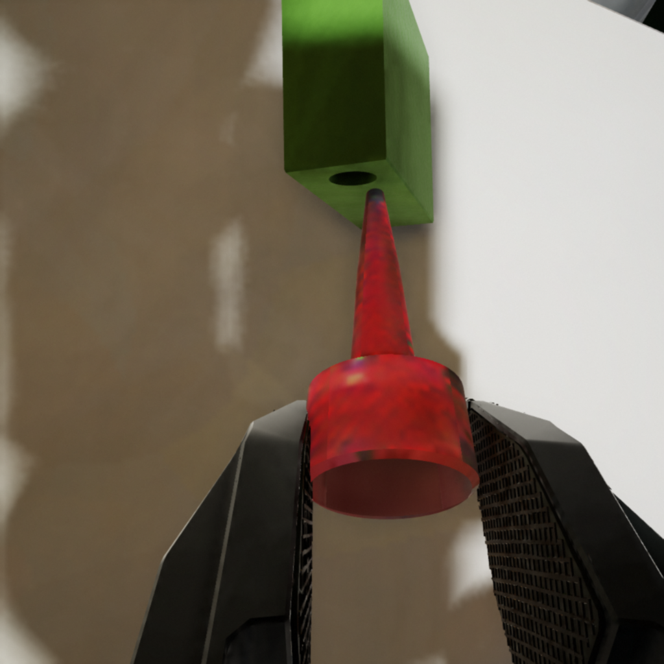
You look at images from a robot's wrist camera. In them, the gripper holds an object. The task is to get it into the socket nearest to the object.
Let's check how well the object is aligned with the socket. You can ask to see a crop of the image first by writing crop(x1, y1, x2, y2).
crop(260, 130, 450, 320)
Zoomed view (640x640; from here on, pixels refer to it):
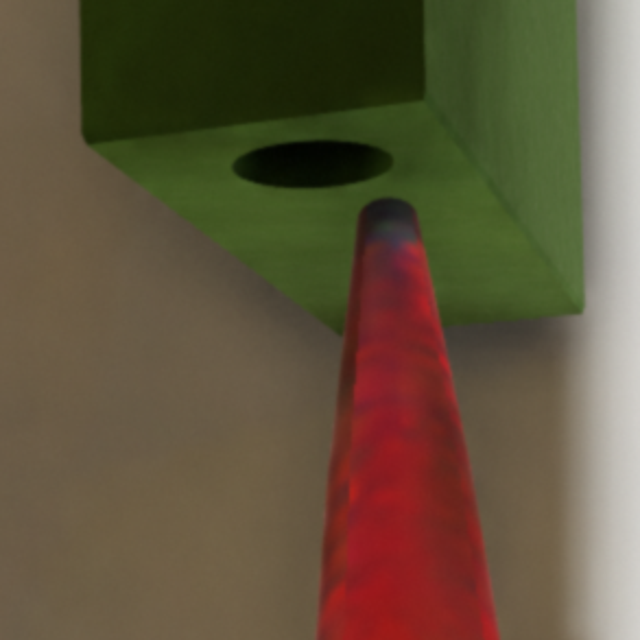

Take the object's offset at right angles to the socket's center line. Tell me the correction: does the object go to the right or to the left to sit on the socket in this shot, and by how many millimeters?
To the left, 4.3 millimeters

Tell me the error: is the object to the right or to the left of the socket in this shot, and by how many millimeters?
To the right, 4.3 millimeters

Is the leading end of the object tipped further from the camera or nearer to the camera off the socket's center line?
Further

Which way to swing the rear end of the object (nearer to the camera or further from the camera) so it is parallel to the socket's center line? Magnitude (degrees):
29.8° further

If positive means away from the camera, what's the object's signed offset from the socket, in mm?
+1.8 mm
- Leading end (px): (387, 218)
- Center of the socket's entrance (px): (313, 165)
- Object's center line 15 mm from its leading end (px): (397, 409)
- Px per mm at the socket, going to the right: 16.9
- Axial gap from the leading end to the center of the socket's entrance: 2.8 mm
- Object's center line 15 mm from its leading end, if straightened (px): (393, 466)
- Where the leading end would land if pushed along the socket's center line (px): (386, 172)
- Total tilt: 29.8°
